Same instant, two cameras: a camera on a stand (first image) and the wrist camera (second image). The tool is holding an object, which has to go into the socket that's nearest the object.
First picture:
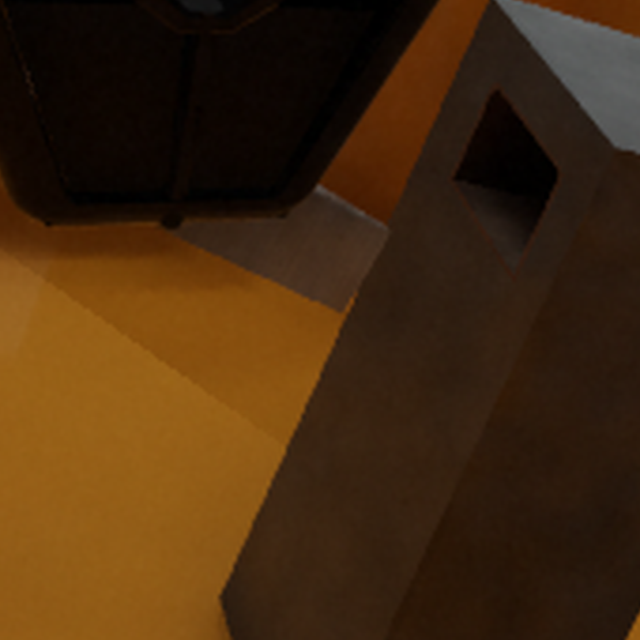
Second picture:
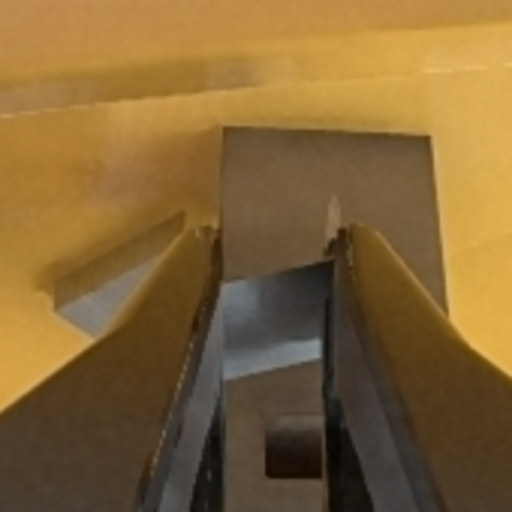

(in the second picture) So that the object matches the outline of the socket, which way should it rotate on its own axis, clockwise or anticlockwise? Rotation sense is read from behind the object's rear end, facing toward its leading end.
clockwise
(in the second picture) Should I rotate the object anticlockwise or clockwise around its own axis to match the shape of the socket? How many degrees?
clockwise, 14.7°
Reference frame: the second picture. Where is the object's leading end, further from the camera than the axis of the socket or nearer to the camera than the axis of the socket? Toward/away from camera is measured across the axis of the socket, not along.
further
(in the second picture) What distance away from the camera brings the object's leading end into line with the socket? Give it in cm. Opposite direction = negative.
-0.4
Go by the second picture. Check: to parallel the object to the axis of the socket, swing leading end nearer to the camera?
yes
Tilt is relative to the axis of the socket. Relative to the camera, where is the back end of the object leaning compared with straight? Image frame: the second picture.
Toward the camera
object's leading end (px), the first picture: (327,244)
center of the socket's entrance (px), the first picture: (504,176)
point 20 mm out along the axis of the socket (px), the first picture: (241,112)
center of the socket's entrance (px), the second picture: (331,447)
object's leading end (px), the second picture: (269,341)
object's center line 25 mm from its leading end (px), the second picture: (274,245)
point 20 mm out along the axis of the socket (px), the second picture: (349,346)
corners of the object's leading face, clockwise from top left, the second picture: (204,329), (319,302), (334,354), (217,382)
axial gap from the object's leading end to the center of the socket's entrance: 1.4 cm
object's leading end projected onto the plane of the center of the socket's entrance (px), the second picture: (262,411)
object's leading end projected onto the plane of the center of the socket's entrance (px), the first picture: (511,282)
